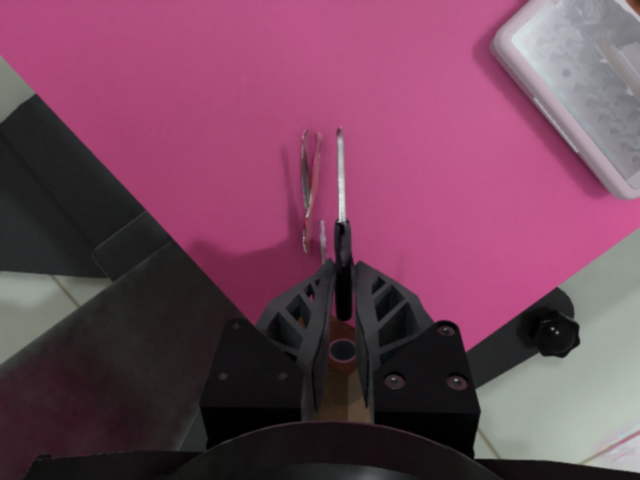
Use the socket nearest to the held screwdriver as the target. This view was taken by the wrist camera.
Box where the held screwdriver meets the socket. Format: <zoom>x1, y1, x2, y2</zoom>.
<zoom>250, 230, 420, 400</zoom>
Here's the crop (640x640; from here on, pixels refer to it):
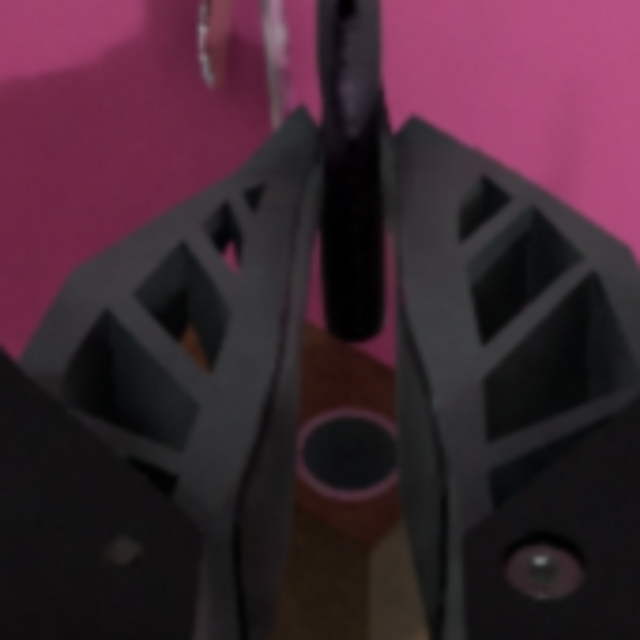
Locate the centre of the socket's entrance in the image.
[350, 452]
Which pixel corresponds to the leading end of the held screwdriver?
[355, 326]
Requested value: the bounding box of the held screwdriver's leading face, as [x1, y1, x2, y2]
[324, 306, 386, 346]
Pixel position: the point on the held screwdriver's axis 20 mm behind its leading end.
[351, 183]
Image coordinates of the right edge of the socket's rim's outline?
[399, 453]
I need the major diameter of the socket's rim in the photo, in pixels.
96
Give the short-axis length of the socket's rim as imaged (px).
75
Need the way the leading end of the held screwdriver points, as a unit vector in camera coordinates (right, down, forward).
[0.05, 0.85, 0.52]
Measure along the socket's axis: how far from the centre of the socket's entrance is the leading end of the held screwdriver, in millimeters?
23.2 mm
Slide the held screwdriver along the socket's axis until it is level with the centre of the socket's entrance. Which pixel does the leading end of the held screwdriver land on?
[356, 463]
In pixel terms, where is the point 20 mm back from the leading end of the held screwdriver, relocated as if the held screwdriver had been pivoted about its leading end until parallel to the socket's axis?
[354, 193]
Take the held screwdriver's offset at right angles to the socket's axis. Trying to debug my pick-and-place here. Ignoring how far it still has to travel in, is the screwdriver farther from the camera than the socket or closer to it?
Closer
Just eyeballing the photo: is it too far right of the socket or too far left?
It's too far right.
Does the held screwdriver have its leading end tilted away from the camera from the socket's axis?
No
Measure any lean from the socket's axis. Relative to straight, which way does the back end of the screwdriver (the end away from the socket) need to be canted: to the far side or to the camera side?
Camera side
